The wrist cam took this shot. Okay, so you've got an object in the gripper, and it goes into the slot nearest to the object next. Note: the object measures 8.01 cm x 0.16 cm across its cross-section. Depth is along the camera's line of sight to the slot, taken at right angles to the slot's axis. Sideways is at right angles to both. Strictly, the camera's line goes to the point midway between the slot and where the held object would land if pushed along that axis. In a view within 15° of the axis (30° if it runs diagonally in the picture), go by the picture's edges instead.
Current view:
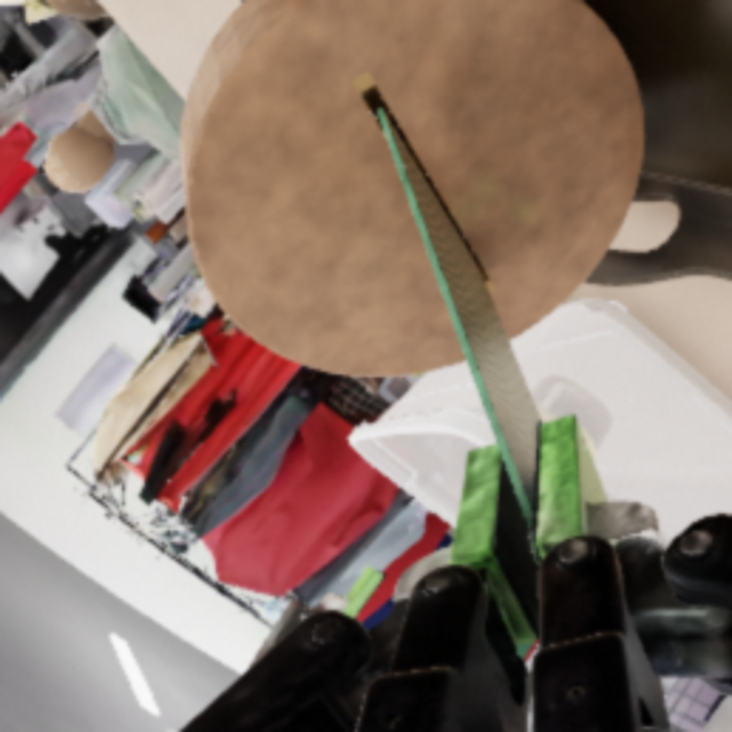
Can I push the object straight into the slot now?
No. Swing the object's back end 7° right and 10° to the near side, pivoting on its leading end. Move the object 3.0 mm to the far side. Then slide it straight in.
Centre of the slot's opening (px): [431, 195]
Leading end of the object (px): [434, 200]
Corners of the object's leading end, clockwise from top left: [376, 109], [382, 107], [480, 272], [476, 274]
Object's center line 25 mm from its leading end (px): [459, 263]
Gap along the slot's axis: 7.0 mm
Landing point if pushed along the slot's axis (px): [427, 188]
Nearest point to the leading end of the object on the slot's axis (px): [438, 207]
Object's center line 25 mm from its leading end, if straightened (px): [462, 248]
